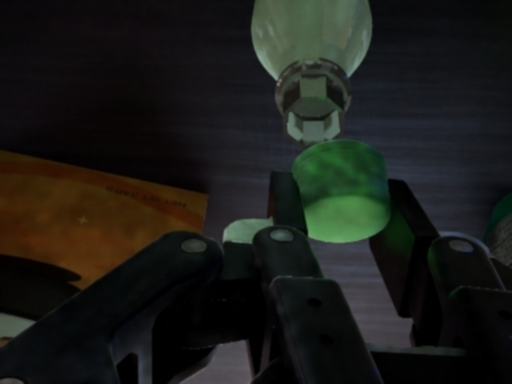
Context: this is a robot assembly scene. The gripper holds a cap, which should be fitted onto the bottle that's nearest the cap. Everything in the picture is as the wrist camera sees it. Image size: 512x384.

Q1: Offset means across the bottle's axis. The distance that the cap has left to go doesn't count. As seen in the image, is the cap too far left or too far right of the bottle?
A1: Too far right
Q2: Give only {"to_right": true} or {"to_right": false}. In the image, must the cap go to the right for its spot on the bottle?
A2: {"to_right": false}
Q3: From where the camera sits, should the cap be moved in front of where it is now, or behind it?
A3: behind
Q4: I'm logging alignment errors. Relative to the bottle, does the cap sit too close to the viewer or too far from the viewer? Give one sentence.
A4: It sits too close to the viewer.
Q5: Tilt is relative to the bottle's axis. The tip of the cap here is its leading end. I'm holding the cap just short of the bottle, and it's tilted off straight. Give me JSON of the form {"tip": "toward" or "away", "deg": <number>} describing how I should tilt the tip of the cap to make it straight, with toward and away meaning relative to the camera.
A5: {"tip": "away", "deg": 18}
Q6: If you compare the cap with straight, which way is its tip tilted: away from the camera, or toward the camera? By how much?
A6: Toward the camera, 18 degrees
